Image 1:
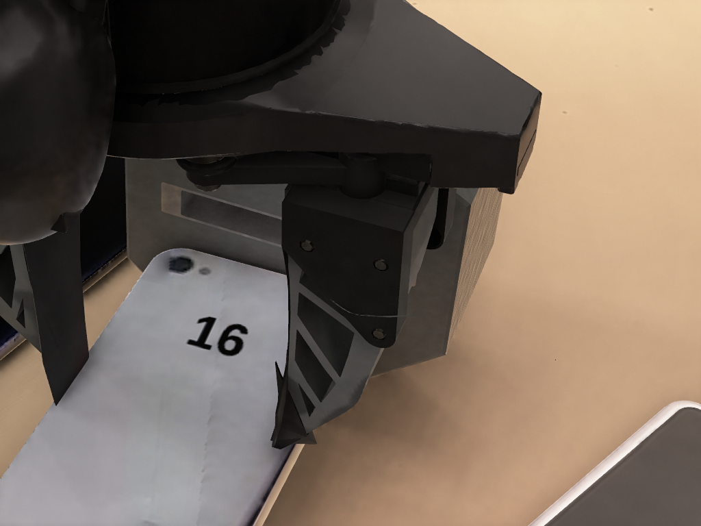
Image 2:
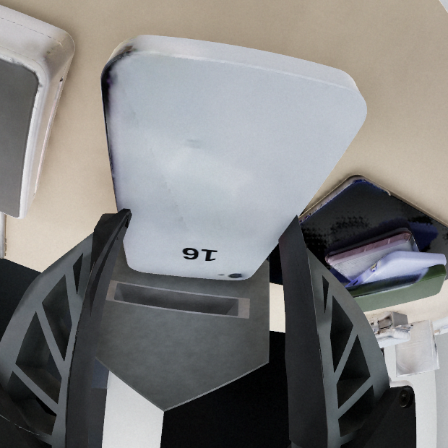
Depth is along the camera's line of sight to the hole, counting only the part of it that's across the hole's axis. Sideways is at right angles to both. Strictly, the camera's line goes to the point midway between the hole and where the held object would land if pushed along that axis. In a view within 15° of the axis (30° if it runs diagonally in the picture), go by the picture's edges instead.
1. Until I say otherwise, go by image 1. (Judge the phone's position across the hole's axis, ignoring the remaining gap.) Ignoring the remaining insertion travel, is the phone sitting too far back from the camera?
Yes.

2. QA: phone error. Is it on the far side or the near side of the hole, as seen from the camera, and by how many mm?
Far side, 16.3 mm

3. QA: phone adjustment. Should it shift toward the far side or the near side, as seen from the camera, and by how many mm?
Near side, 16.3 mm

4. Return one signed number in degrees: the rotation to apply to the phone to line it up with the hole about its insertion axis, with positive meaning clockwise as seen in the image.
3

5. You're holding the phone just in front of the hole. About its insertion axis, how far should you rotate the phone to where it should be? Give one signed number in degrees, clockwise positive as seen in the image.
+3°
